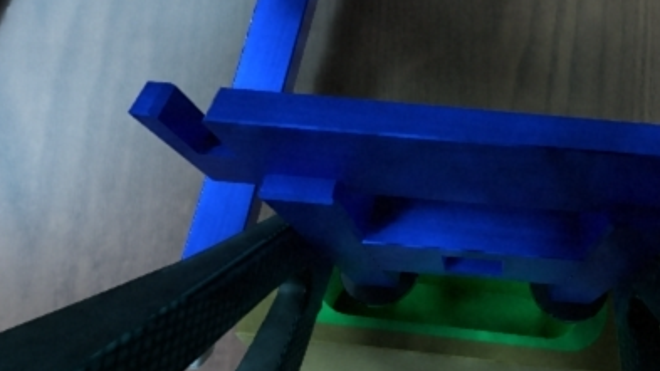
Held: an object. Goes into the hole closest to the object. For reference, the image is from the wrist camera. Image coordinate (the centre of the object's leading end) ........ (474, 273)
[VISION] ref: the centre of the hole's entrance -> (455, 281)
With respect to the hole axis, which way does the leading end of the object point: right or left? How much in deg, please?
5 deg right
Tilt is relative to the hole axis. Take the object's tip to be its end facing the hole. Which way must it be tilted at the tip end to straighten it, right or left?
left
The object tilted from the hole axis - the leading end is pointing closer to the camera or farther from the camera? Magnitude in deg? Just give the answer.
12 deg farther
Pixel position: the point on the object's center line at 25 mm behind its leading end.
(475, 249)
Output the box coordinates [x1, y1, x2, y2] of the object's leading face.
[343, 228, 605, 322]
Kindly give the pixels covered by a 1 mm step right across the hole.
3.4
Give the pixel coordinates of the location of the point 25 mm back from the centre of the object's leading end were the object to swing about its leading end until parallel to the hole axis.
(490, 232)
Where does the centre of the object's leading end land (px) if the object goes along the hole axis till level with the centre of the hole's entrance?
(471, 282)
